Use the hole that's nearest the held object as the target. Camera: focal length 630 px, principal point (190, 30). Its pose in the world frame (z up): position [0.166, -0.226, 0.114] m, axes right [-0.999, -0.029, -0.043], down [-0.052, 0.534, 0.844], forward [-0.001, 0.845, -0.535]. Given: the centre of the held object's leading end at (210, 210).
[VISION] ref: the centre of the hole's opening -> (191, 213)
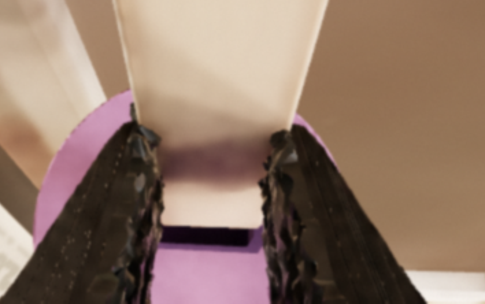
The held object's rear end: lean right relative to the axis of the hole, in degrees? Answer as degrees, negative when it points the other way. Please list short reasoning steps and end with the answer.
Leading end at (210, 210)
50 mm back along its center line: (215, 73)
If it were straight, that would be at (208, 73)
The difference has a component of 7.4 px right
At about 9.31 px/mm, that's 7.4 / 9.31 = 0.8 mm
Its rear end leans asin(0.8 / 50) = 1° that way, so its leading end points left
Answer: 1
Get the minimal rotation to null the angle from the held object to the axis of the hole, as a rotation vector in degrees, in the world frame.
[0, 0, 1]
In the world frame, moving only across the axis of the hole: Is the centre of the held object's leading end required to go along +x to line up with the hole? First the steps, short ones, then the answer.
Move right ≈ -3.6 mm, along [-0.99, -0.06, -0.10]
Move farther from the camera ≈ 3.0 mm, along [0.10, 0.01, -1.00]
x: -3.6 × -0.99 + 3.0 × 0.1 = 3.9 mm
Answer: yes
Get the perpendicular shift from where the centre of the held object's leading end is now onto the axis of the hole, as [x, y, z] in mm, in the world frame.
[3.8, 0.2, -2.6]
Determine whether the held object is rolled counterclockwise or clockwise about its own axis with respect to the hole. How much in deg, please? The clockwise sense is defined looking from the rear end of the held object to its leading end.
1 degree counterclockwise
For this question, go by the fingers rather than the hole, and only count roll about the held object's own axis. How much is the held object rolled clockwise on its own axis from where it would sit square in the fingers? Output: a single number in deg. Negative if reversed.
1
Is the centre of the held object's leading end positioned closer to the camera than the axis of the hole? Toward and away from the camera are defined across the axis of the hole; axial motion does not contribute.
yes
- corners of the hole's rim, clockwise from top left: (132, 181), (253, 186), (253, 247), (126, 241)
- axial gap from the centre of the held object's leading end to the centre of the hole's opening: 11.2 mm
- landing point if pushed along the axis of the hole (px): (211, 227)
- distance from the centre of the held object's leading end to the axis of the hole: 4.6 mm
